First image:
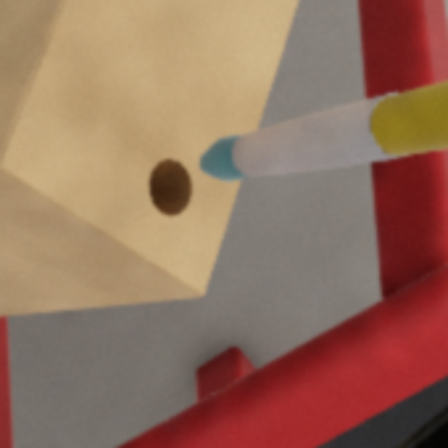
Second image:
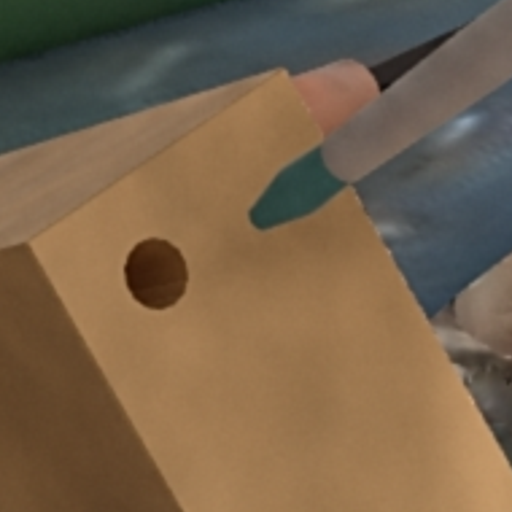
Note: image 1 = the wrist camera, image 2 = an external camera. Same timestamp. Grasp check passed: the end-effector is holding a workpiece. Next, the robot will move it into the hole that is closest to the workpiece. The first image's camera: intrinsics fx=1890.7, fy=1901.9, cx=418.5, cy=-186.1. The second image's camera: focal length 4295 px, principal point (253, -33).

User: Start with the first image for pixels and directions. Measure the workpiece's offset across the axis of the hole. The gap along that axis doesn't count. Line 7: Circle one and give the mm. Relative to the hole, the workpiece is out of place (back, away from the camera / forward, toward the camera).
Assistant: Forward, toward the camera, 4 mm

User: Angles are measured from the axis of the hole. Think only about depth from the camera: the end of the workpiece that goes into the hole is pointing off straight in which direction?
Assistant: Away from the camera

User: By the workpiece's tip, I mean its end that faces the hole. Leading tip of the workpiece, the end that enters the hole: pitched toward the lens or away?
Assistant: Away

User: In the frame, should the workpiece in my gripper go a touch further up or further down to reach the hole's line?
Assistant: down
